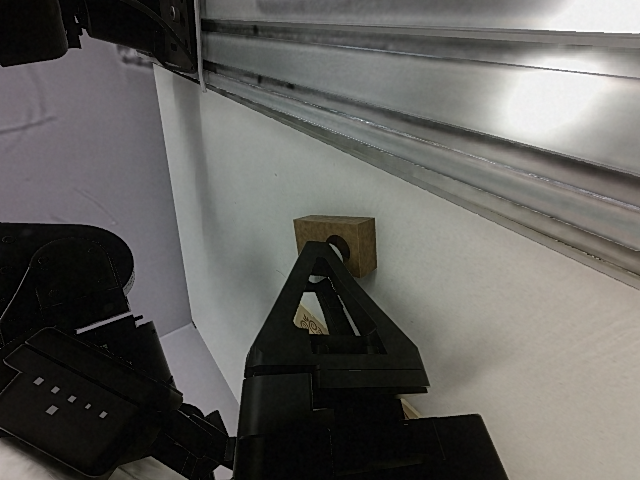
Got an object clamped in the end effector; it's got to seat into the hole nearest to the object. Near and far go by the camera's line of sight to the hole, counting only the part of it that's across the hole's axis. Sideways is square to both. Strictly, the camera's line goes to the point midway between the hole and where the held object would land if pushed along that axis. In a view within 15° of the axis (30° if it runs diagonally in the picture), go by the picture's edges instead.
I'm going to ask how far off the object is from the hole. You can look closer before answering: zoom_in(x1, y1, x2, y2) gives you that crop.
zoom_in(280, 210, 380, 310)
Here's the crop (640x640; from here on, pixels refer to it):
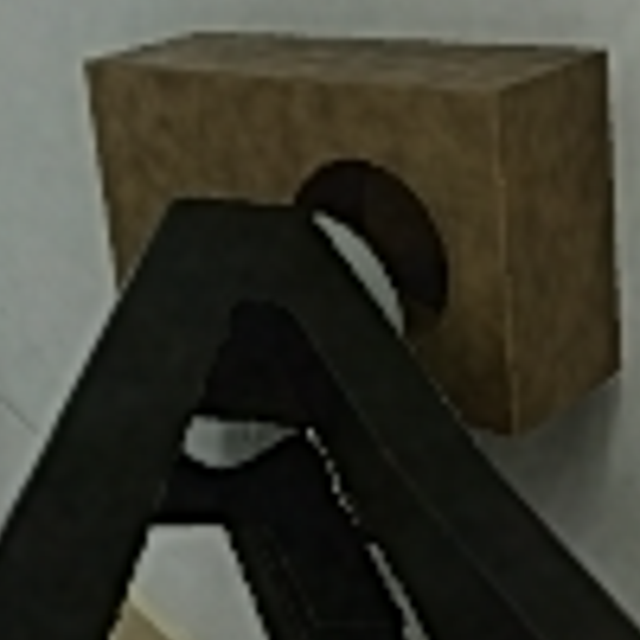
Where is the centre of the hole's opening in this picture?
(365, 257)
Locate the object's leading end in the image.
(336, 300)
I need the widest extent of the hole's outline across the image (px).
204
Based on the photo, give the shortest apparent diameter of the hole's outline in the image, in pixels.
145
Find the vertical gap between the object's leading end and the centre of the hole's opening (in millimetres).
2
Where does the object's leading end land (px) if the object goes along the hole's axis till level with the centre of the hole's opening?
(351, 293)
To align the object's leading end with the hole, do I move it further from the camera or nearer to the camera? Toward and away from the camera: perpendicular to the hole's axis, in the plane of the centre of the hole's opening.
Nearer
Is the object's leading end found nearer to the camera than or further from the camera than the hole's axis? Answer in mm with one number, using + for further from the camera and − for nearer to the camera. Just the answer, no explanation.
+4
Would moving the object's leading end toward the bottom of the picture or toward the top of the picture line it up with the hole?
Up
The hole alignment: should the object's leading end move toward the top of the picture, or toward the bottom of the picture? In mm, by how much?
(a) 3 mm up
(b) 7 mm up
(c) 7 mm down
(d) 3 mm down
a
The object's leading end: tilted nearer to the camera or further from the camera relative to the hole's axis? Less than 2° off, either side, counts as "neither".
Nearer
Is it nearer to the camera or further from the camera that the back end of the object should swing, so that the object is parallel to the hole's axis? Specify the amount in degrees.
7° nearer
